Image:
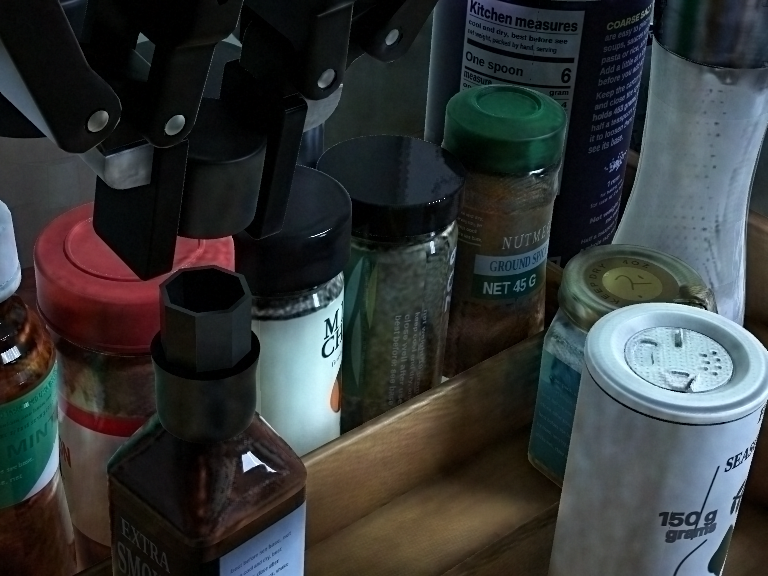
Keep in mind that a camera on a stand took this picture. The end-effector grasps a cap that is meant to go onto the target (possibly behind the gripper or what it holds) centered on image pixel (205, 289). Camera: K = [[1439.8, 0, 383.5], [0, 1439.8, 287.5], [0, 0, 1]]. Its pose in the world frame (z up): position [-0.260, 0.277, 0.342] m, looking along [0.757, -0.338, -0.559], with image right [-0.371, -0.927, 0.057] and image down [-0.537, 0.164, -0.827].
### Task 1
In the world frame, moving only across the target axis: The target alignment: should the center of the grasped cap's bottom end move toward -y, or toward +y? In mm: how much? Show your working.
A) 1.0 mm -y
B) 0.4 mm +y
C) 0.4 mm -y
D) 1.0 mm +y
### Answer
Move to the right ≈ 1.4 mm, along [-0.27, -0.96, 0.00]
Move further from the camera ≈ -1.2 mm, along [0.96, -0.27, 0.00]
y: 1.4 × -0.96 + -1.2 × -0.27 = -1.0 mm
Answer: A
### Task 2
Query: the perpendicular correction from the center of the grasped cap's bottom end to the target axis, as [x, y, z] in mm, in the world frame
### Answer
[-1.5, -1.1, 0.0]
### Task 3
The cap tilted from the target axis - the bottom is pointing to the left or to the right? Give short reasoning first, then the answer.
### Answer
Bottom at (197, 204)
20 mm back along its center line: (205, 128)
If it were straight, that would be at (196, 124)
The difference has a component of 8.8 px to the right
At about 4.69 px/mm, that's 8.8 / 4.69 = 1.9 mm
Its top leans asin(1.9 / 20) = 5° that way, so its bottom points to the left
Answer: left
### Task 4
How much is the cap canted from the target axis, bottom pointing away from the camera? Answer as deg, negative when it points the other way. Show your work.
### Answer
If it were straight, the cap would be seen about 59° from end-on
It's seen about 55° from end-on
Its top leans 59 - 55 = 4° nearer to the camera, so its bottom points further from the camera
Answer: 4
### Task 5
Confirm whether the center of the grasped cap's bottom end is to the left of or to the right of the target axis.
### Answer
left
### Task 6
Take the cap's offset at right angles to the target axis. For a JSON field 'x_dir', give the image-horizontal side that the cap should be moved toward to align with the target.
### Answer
right
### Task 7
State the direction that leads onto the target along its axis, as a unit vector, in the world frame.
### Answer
[0.00, 0.00, -1.00]
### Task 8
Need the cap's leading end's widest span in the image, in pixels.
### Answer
118
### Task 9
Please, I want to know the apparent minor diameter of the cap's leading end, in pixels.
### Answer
67
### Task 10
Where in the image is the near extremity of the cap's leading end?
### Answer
(197, 239)
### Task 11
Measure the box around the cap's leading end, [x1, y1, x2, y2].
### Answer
[138, 171, 255, 239]
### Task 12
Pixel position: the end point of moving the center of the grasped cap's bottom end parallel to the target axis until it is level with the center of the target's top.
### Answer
(199, 286)
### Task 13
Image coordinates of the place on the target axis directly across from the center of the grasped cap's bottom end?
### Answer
(204, 207)
